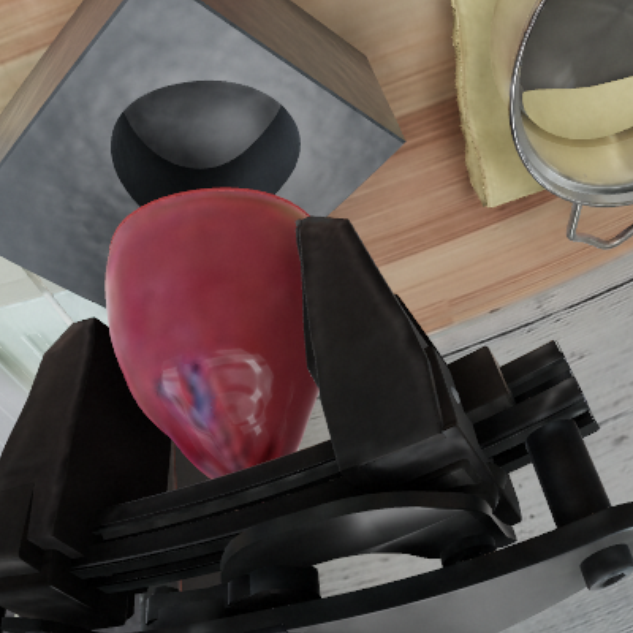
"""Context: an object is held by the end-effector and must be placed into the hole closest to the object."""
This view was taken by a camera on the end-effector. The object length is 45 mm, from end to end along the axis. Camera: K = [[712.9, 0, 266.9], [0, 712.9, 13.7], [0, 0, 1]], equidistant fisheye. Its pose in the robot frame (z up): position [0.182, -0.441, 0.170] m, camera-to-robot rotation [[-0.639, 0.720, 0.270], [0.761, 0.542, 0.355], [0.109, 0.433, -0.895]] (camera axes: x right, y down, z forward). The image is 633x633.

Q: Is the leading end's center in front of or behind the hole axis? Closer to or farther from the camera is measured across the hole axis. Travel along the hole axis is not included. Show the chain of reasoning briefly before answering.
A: Leading end at [216, 269], hole at [204, 161]
Gap along the axis ≈ 31.7 mm
Pushed straight in, it lands at [209, 169]
Its miss has a component of 8.0 px away from the viewer
Scale that way ≈ 3.49 px/mm
Offset = 8.0 / 3.49 = 2.3 mm
Answer: Behind

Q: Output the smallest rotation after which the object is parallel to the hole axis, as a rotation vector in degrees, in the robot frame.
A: [1, -1, 0]

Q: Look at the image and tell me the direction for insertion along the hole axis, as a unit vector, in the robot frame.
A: [0.00, 0.00, -1.00]

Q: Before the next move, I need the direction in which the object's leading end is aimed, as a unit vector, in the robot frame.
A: [-0.02, -0.02, -1.00]

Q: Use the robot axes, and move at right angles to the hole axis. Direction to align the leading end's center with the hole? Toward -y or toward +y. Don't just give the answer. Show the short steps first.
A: Move to the right ≈ -0.8 mm, along [-0.65, 0.76, 0.00]
Move away from the viewer ≈ -2.3 mm, along [0.76, 0.65, 0.00]
y: -0.8 × 0.76 + -2.3 × 0.65 = -2.1 mm
Answer: -y

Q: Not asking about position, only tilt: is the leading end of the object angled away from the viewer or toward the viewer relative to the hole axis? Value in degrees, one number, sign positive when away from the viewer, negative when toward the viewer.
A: -1

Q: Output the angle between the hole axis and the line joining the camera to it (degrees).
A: 38

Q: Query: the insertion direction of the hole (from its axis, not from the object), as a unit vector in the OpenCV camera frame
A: [-0.11, -0.43, 0.89]

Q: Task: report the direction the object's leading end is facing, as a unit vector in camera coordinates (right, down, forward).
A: [-0.11, -0.45, 0.88]

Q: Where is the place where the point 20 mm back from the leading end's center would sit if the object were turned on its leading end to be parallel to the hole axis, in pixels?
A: [223, 351]
